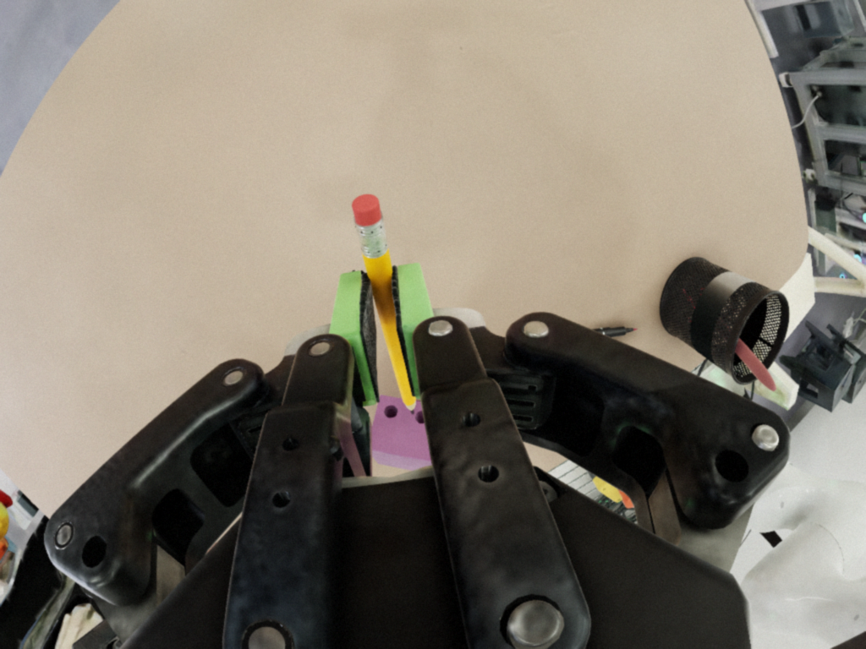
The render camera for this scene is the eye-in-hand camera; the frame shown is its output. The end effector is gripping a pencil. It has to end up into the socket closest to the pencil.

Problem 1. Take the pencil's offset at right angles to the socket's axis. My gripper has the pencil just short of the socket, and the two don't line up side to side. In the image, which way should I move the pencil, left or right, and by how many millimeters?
Right, 5.2 mm
